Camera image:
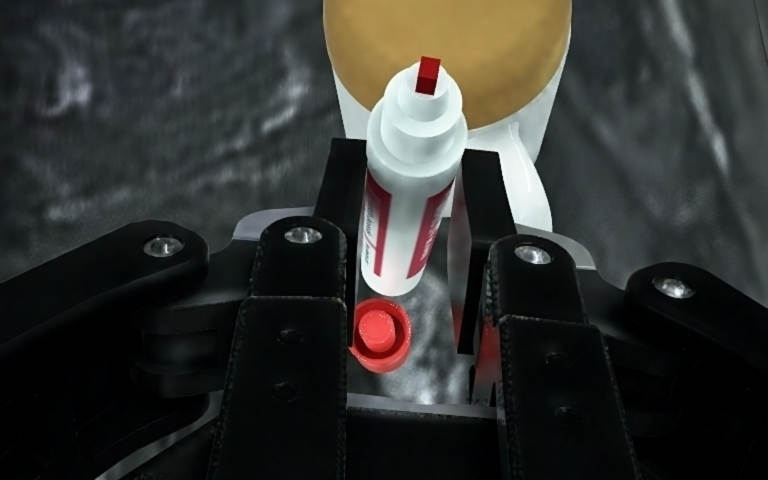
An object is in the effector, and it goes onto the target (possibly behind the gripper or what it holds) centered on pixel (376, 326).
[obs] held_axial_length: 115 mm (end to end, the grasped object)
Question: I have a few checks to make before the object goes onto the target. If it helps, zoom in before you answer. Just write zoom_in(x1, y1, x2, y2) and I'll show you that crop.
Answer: zoom_in(280, 160, 510, 390)
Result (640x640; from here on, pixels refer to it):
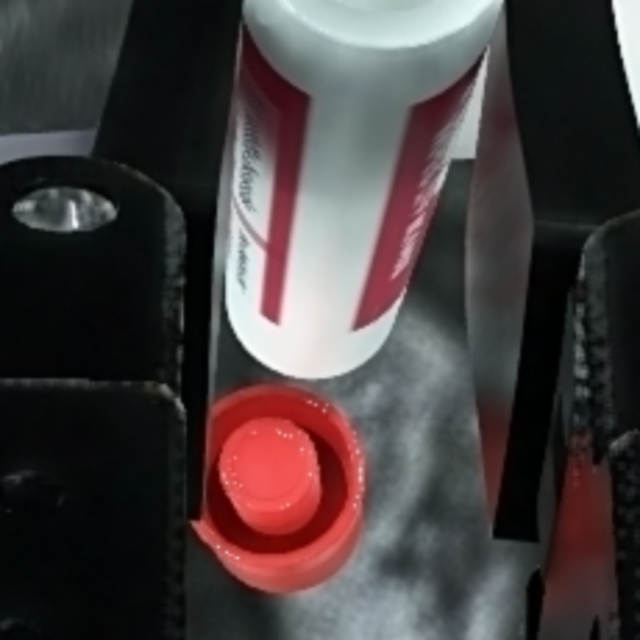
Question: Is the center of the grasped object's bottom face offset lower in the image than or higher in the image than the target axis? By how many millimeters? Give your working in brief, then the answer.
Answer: Bottom at [311, 296], target at [267, 464]
Gap along the axis ≈ 4.1 mm
Pushed straight on, it lands at [313, 308]
Its miss has a component of 155.5 px up in the image
Scale that way ≈ 9.82 px/mm
Offset = 155.5 / 9.82 = 15.8 mm
Final answer: 15.8 mm higher
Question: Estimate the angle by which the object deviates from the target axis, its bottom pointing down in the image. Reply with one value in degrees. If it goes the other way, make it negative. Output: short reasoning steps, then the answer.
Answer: Bottom at [311, 296]
50 mm back along its center line: [341, 137]
If it were straight, that would be at [278, 120]
The difference has a component of 17.7 px down in the image
At about 12.07 px/mm, that's 17.7 / 12.07 = 1.5 mm
Its rear end leans asin(1.5 / 50) = 2° that way, so its bottom points up in the image
Final answer: -2
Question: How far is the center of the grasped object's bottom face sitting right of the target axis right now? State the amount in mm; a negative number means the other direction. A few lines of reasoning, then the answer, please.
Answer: Bottom at [311, 296], target at [267, 464]
Gap along the axis ≈ 4.1 mm
Pushed straight on, it lands at [313, 308]
Its miss has a component of 46.1 px right
Scale that way ≈ 10.07 px/mm
Offset = 46.1 / 10.07 = 4.6 mm
Final answer: 4.6
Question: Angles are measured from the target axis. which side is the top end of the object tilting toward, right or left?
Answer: right
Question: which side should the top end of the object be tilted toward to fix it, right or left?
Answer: left
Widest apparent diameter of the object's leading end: 172 px
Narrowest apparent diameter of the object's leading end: 165 px
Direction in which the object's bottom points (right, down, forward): [-0.04, 0.28, 0.96]
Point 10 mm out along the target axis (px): [260, 442]
